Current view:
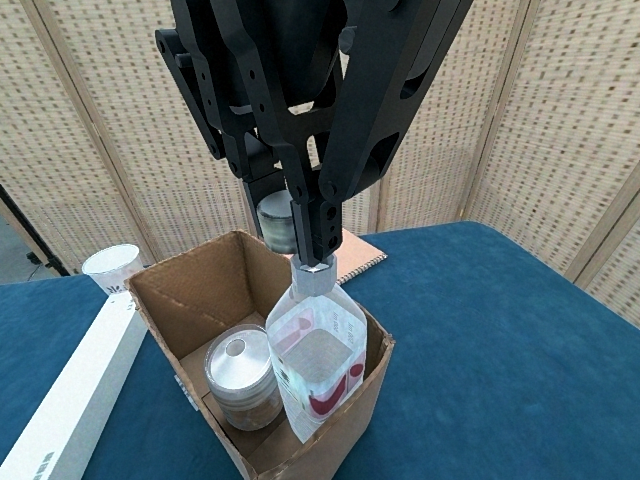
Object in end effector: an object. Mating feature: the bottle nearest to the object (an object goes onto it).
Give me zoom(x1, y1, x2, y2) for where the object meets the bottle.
zoom(250, 160, 370, 280)
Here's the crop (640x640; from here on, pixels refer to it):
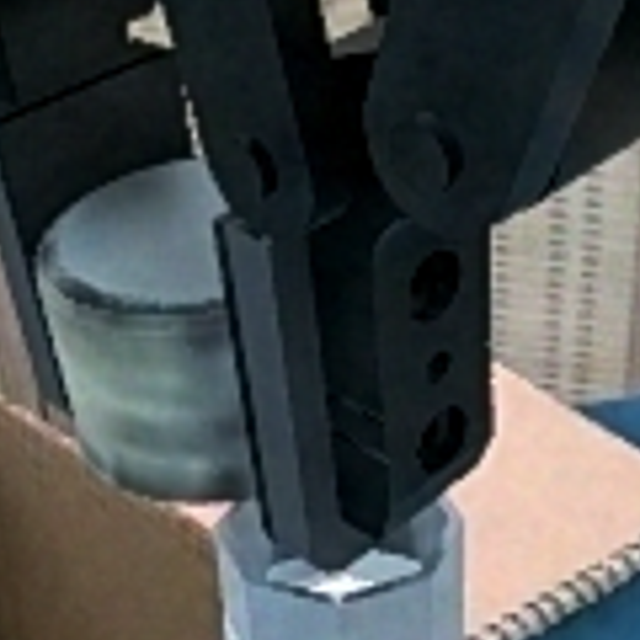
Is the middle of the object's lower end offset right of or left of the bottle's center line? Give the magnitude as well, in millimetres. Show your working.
Bottom at (231,404), bottle at (338,521)
Gap along the axis ≈ 11.8 mm
Pushed straight on, it lands at (242,495)
Its miss has a component of 93.4 px left
Scale that way ≈ 9.34 px/mm
Offset = 93.4 / 9.34 = 10.0 mm
Final answer: Left, 10.0 mm
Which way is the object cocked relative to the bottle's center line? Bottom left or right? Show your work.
Bottom at (231,404)
20 mm back along its center line: (199,235)
If it were straight, that would be at (211,229)
The difference has a component of 12.2 px left
At about 10.53 px/mm, that's 12.2 / 10.53 = 1.2 mm
Its tail end leans asin(1.2 / 20) = 3° that way, so its bottom points right
Final answer: Right
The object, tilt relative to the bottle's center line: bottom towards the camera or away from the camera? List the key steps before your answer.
If it were straight, the object would be seen about 58° from end-on
It's seen about 55° from end-on
Its tail end leans 58 - 55 = 3° towards the camera, so its bottom points away from the camera
Final answer: Away
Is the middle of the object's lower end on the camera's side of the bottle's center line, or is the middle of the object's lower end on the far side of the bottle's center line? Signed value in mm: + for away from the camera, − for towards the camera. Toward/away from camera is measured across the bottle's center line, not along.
6.2
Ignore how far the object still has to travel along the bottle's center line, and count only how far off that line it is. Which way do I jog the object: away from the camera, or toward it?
toward
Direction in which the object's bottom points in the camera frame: [0.09, 0.79, 0.60]
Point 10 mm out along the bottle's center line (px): (333,443)
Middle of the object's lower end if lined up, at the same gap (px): (332,429)
